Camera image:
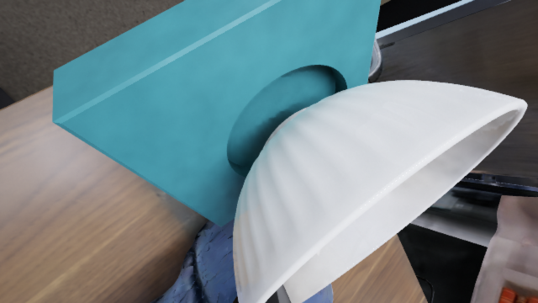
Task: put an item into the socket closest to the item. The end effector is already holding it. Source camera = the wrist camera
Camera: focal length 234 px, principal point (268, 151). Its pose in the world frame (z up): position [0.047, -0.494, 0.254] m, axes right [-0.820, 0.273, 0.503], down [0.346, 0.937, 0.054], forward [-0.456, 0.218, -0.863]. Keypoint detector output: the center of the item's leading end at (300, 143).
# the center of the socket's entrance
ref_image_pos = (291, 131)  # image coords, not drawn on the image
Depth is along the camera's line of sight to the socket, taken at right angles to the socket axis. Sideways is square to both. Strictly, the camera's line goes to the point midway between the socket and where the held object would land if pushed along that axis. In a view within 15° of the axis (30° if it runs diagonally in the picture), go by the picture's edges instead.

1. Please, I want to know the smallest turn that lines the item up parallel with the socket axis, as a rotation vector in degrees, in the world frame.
[-1, 0, 0]
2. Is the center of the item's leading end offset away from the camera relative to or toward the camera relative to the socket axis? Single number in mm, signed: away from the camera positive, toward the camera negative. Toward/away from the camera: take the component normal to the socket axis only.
13.7
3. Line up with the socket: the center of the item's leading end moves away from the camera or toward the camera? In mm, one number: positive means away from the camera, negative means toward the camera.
-13.7
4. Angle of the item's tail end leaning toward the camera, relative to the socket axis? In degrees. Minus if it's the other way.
1
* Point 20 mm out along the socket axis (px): (312, 154)
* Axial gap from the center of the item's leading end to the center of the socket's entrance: 2.0 mm
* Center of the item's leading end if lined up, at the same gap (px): (293, 133)
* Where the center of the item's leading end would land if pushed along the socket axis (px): (298, 141)
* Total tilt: 1 degree
